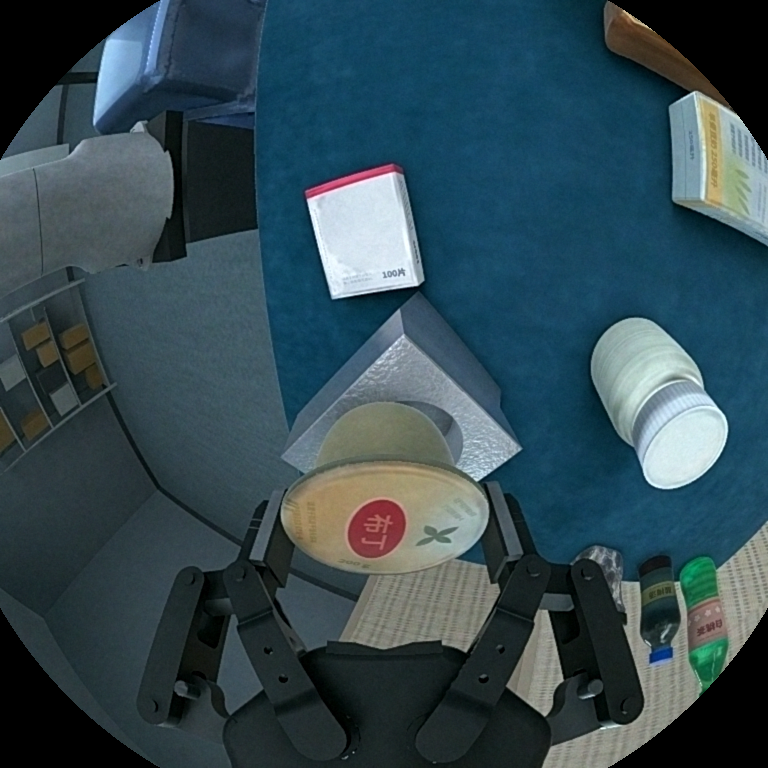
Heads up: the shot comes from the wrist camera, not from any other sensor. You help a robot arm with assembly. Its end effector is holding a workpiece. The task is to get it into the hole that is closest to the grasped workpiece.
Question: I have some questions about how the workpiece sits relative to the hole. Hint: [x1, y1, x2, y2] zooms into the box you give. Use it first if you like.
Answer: [260, 340, 540, 620]
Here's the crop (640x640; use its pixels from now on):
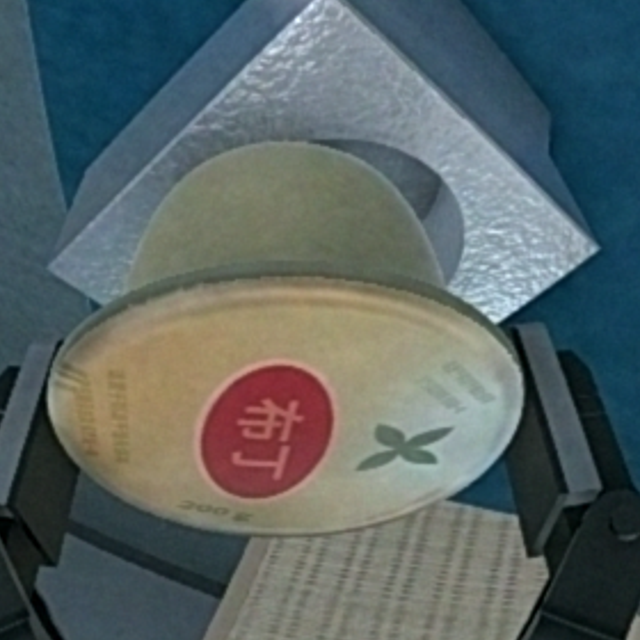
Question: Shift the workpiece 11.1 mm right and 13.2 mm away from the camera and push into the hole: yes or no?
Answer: Yes. It's already straight, so go ahead.
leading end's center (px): (283, 242)
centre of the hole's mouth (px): (333, 252)
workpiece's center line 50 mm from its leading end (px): (286, 443)
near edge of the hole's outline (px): (331, 138)
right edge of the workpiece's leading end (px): (408, 235)
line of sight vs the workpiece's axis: 41°
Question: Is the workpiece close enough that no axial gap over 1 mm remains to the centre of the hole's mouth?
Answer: no
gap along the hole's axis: 11.5 mm
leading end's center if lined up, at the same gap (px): (336, 285)
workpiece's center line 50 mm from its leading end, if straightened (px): (282, 439)
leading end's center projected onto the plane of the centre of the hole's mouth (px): (284, 210)
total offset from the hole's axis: 17.2 mm
